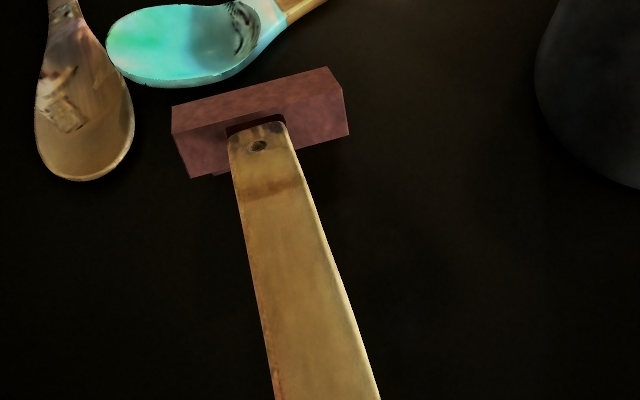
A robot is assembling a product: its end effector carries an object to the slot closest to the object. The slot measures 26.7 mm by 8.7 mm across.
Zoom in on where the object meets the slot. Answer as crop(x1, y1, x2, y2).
crop(130, 90, 320, 280)
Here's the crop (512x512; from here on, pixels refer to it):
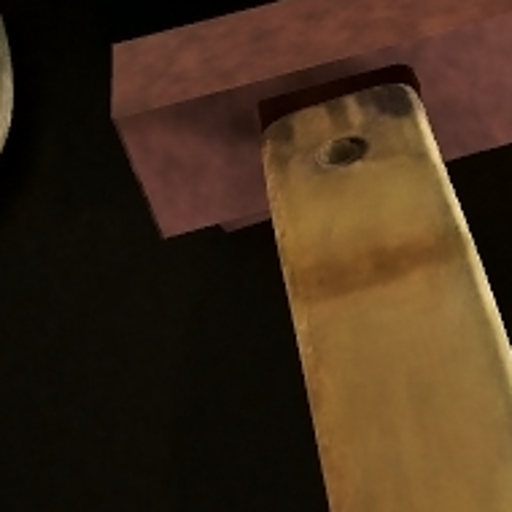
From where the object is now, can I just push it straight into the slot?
No. Turn the object 3° clockwise, as seen from its tail end. Then guide it straight in.
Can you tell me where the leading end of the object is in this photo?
[339, 111]
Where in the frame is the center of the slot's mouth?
[337, 105]
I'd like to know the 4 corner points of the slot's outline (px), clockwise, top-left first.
[246, 103], [413, 58], [425, 107], [262, 151]
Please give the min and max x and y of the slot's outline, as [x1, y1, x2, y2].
[246, 58, 425, 151]
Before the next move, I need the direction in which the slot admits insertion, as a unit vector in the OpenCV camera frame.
[-0.23, -0.56, 0.79]
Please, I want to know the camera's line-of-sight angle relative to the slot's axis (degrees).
27°
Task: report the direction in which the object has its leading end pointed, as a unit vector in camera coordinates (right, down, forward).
[-0.22, -0.59, 0.78]
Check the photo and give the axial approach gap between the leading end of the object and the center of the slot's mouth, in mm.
2.9 mm
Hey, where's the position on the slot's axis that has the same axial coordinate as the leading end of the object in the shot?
[340, 113]
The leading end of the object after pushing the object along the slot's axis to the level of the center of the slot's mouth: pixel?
[337, 102]
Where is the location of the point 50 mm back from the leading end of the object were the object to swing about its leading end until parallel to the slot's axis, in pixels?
[390, 292]
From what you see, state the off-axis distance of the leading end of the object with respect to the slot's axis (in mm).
0.5 mm
